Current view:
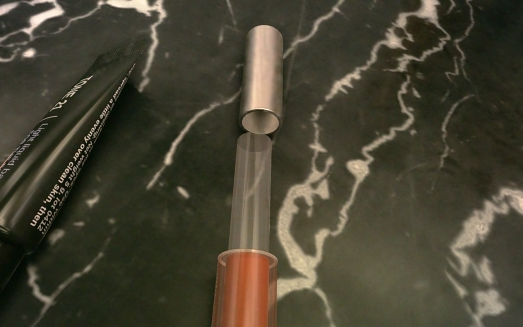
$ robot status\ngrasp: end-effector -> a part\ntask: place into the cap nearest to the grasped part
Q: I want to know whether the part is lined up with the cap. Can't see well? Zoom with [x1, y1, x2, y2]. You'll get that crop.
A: [150, 50, 350, 250]
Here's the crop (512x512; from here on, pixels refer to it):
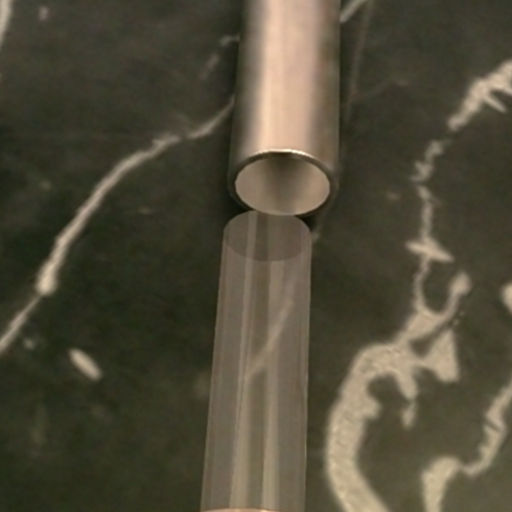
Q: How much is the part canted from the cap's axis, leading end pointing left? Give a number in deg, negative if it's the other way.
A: 0.0
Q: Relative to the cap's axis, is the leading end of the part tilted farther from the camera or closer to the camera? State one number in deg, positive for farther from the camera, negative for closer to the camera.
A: 0.9
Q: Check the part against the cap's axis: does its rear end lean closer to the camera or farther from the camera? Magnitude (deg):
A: closer, 0.9°
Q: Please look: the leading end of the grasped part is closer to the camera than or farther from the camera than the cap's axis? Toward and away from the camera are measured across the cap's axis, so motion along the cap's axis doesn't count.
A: closer
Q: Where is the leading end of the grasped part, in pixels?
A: (267, 236)
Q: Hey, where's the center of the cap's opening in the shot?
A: (282, 187)
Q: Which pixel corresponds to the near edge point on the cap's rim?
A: (284, 156)
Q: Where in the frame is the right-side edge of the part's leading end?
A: (311, 238)
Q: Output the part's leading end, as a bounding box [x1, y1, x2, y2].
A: [223, 209, 311, 261]
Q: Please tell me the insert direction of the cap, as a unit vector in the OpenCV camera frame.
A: [0.04, -0.85, 0.53]
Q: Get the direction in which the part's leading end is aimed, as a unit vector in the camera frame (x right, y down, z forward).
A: [0.04, -0.84, 0.54]
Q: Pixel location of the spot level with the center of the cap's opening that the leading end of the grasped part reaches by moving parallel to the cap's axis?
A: (270, 176)
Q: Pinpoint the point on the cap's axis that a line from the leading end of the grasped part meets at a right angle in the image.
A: (279, 246)
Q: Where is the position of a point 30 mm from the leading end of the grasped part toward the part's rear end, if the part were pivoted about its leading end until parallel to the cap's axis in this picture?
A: (253, 473)
